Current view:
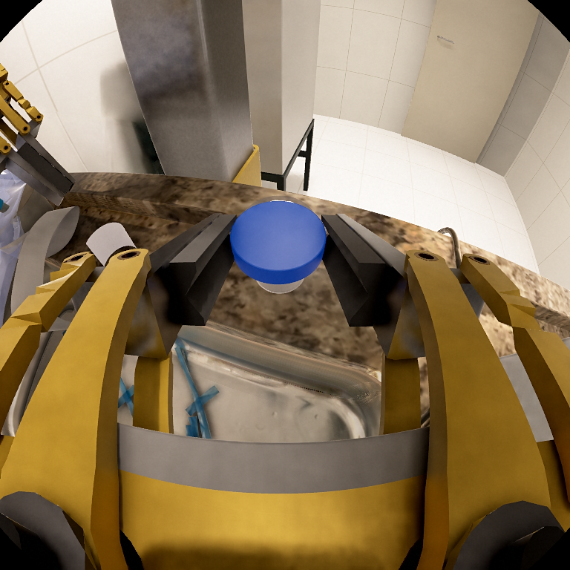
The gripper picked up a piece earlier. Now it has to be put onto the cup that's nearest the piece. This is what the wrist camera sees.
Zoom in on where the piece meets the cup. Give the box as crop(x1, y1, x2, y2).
crop(190, 190, 400, 400)
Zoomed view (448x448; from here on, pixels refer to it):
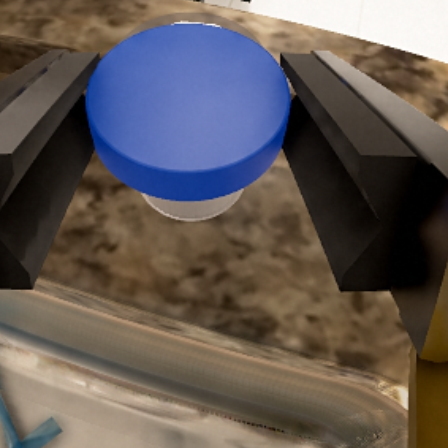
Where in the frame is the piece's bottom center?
(188, 118)
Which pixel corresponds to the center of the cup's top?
(189, 69)
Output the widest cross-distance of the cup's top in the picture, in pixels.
143
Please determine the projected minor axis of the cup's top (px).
105
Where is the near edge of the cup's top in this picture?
(190, 127)
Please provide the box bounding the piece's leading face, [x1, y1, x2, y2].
[91, 51, 285, 201]
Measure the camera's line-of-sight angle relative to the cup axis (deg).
42.2
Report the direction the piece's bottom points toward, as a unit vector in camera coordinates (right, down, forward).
[-0.02, 0.52, 0.85]
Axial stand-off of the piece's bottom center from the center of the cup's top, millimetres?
9 mm
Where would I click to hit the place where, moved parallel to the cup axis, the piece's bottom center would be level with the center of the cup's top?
(188, 140)
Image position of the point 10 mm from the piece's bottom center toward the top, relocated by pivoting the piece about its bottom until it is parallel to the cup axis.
(187, 90)
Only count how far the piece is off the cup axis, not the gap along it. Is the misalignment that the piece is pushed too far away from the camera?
No
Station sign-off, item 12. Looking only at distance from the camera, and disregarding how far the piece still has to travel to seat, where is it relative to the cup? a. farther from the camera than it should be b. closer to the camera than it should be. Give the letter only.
b
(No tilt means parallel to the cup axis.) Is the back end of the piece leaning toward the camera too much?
No
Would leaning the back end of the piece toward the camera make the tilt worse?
No
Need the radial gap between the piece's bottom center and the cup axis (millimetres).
24
